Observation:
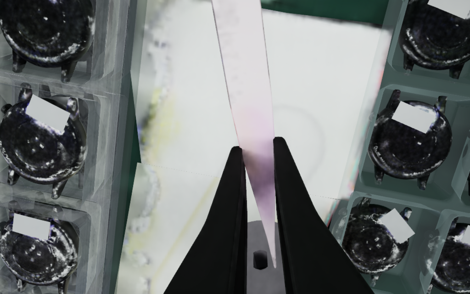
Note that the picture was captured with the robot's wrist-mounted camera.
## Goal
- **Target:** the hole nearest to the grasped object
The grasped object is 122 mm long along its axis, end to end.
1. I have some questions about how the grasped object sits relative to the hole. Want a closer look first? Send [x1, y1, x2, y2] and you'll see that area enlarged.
[220, 194, 320, 294]
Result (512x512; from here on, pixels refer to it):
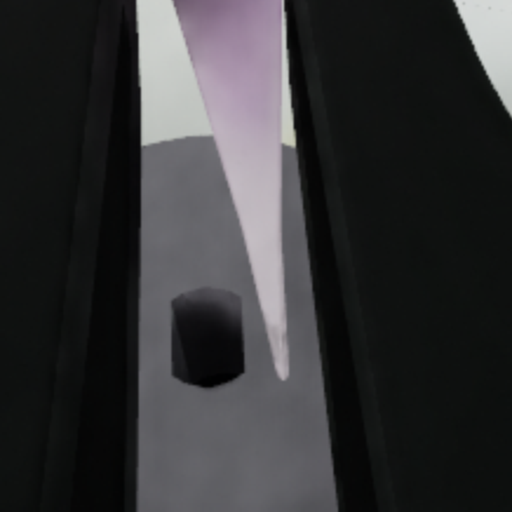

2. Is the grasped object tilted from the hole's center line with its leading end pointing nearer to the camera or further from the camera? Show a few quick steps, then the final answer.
If it were straight, the grasped object would be seen about 26° from end-on
It's seen about 30° from end-on
Its tail end leans 30 - 26 = 4° further from the camera, so its leading end points nearer to the camera
Final answer: nearer

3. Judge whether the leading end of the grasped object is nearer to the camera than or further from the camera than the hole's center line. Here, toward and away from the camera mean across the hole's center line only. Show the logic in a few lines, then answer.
Leading end at (281, 348), hole at (207, 336)
Gap along the axis ≈ 9.6 mm
Pushed straight in, it lands at (289, 396)
Its miss has a component of 74.3 px nearer to the camera
Scale that way ≈ 10.33 px/mm
Offset = 74.3 / 10.33 = 7.2 mm
Final answer: nearer

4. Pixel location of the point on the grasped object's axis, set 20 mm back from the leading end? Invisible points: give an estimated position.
(262, 219)

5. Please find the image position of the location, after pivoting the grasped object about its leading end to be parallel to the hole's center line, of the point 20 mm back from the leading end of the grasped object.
(262, 233)

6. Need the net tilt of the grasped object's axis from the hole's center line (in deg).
4
